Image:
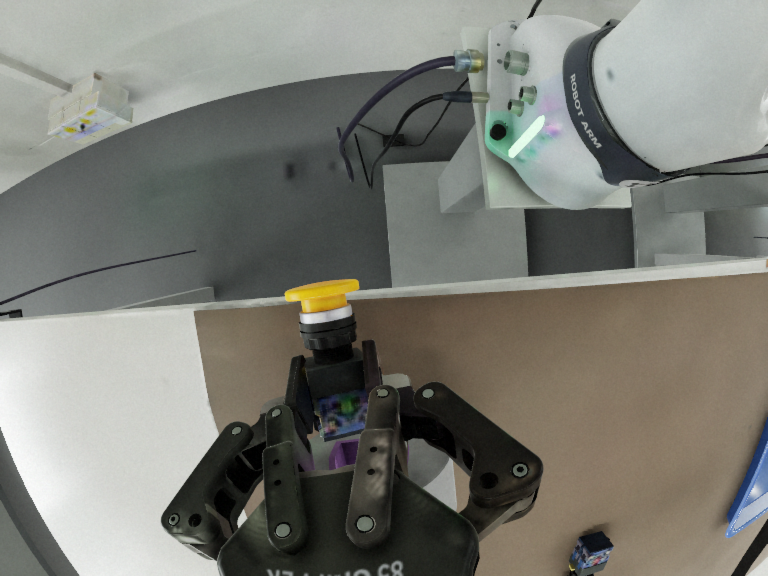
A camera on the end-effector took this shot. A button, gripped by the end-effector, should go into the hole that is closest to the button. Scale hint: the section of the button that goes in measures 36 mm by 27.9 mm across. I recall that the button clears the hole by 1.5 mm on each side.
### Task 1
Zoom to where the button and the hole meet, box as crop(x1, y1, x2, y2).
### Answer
crop(240, 220, 590, 570)
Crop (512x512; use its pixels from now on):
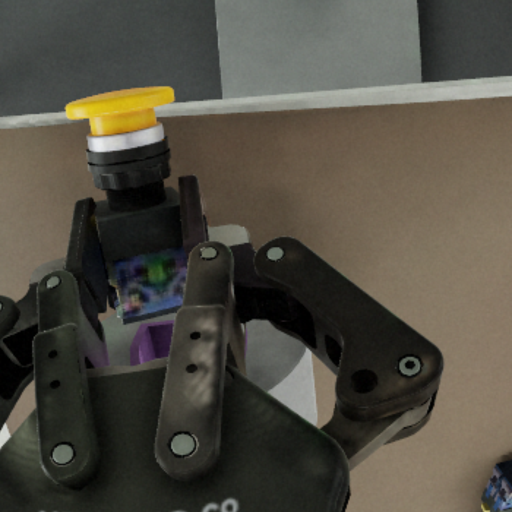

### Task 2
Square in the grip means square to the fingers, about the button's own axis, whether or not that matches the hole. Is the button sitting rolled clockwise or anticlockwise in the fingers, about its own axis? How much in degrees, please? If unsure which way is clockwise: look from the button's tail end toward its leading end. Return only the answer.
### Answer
17° anticlockwise

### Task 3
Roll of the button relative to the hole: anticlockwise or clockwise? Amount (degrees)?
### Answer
16° anticlockwise

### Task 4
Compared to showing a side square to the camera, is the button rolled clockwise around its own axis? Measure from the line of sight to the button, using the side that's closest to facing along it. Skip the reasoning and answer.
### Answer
No

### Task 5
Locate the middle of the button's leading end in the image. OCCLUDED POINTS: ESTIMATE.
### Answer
(157, 299)

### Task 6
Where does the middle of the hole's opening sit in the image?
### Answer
(188, 340)

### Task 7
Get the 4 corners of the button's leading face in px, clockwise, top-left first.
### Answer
(107, 295), (191, 275), (212, 302), (116, 326)

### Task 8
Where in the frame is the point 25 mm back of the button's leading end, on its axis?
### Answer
(144, 238)

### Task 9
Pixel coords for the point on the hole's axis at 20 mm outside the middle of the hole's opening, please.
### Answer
(178, 297)

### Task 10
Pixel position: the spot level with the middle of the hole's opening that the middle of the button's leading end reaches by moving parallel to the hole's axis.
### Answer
(168, 344)
